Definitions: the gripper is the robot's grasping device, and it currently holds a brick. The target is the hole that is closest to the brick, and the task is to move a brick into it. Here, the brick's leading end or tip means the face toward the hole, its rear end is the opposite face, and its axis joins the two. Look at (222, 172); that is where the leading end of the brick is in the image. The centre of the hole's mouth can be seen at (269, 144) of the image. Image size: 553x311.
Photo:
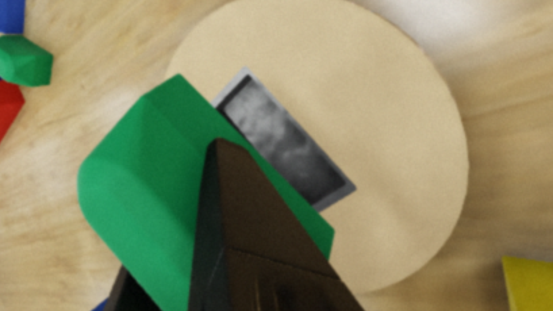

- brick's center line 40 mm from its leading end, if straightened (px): (134, 230)
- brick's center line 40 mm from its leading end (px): (150, 270)
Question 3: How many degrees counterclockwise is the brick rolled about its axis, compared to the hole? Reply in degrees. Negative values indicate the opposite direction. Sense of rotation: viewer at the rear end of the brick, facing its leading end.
-2.0
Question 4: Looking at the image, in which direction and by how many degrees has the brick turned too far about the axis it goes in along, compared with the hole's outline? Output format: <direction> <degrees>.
clockwise 2.0
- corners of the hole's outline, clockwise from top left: (247, 73), (347, 183), (292, 218), (209, 114)
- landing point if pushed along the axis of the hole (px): (289, 127)
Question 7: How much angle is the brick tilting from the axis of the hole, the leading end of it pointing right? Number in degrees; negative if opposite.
-5.3
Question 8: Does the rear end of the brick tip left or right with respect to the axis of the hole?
right
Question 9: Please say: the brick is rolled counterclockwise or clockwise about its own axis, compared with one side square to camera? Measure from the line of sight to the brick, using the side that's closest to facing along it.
clockwise
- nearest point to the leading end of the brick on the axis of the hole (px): (198, 193)
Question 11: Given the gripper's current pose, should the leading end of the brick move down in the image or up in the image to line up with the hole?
down
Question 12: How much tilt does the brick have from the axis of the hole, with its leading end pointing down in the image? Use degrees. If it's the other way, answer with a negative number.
-12.9
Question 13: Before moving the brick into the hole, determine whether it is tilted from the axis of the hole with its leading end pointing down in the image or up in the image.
up
